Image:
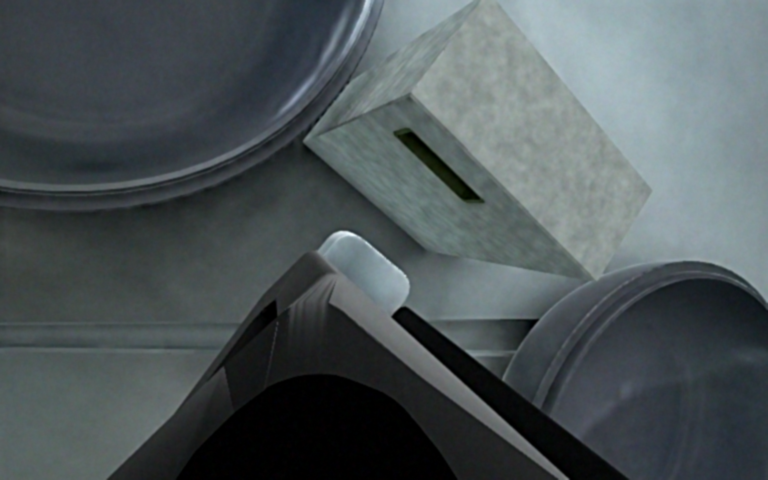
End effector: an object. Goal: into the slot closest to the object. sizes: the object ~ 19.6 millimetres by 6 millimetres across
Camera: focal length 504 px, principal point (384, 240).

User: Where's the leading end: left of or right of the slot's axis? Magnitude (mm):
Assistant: right, 0.4 mm

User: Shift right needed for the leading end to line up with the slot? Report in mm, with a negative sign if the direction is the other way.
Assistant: -0.4

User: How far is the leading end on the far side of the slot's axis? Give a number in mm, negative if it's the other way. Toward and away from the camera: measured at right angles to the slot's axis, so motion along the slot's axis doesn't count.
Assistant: -0.4

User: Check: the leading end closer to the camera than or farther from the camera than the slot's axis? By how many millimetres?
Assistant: closer, 0.4 mm

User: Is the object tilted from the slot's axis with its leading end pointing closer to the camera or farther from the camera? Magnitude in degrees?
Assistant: closer, 4.0°

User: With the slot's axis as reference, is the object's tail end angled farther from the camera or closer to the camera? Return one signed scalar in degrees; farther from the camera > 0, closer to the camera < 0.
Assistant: +4.0

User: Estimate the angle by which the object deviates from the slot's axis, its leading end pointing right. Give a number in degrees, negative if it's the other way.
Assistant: +1.8

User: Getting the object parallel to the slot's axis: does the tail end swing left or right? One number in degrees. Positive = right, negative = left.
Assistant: +1.8

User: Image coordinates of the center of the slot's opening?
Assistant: (438, 167)

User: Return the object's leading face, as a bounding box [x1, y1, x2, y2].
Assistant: [342, 225, 415, 282]

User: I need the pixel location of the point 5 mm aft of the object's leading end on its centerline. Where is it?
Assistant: (363, 273)

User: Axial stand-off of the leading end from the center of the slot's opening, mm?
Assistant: 22.3 mm

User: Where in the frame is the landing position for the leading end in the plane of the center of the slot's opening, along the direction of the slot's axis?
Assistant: (440, 168)

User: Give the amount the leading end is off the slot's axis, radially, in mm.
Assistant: 0.5 mm
